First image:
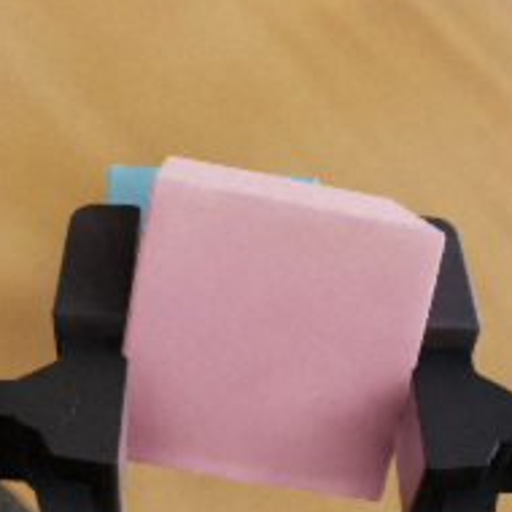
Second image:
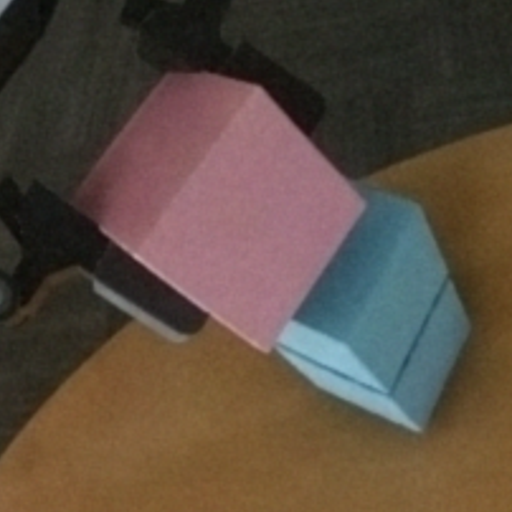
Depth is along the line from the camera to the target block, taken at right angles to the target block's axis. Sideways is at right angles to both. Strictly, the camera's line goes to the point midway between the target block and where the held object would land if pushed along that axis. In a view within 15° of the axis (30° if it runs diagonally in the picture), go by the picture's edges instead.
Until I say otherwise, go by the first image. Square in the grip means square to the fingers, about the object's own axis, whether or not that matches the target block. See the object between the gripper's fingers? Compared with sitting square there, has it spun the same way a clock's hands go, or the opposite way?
It has spun the same way as a clock's hands, by 8°.

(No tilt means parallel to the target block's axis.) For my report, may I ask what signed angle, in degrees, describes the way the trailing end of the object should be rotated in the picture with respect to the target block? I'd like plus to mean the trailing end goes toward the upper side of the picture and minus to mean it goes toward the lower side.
+20°

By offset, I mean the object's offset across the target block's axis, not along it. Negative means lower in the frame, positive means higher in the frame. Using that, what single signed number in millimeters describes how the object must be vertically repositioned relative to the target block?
+3 mm

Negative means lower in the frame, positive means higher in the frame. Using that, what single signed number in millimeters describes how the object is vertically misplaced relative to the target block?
-3 mm

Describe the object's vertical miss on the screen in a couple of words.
Too far down

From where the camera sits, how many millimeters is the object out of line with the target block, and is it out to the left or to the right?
7 mm, to the right

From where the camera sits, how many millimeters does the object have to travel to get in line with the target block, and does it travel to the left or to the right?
7 mm, to the left

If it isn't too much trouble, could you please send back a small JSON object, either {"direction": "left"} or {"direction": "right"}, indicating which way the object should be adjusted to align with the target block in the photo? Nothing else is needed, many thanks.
{"direction": "left"}

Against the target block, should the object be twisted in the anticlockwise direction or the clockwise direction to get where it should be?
anticlockwise

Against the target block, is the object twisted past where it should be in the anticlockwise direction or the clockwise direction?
clockwise

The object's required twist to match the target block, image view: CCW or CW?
CCW
